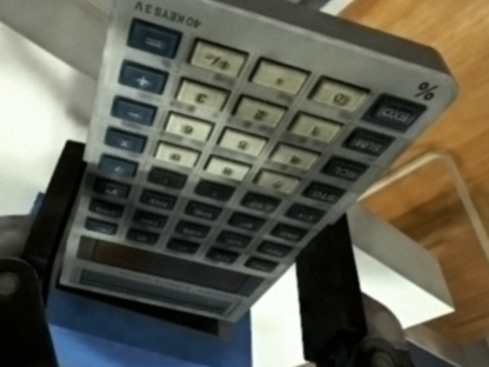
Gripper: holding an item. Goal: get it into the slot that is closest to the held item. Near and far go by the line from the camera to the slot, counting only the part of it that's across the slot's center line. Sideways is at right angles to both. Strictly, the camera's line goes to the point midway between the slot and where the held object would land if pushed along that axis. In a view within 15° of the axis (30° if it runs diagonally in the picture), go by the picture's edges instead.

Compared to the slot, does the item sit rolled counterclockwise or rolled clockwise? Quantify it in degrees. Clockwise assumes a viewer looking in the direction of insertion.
clockwise, 1 degree

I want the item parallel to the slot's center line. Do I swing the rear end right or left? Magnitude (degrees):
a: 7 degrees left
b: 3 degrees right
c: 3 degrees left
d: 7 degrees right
d

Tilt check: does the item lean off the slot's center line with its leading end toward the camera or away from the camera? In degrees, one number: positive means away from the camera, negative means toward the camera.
10

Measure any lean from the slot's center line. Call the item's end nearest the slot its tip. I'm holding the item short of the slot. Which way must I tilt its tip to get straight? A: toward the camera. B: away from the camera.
A

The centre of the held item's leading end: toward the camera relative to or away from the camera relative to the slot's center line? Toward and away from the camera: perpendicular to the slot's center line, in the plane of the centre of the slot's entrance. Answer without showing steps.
toward

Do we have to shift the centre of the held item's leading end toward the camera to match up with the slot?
no
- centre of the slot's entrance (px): (142, 298)
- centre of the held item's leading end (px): (152, 290)
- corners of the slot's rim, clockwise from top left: (63, 257), (218, 306), (217, 336), (54, 288)
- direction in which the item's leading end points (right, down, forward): [-0.28, 0.63, 0.72]
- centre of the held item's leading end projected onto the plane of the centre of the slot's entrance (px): (139, 303)
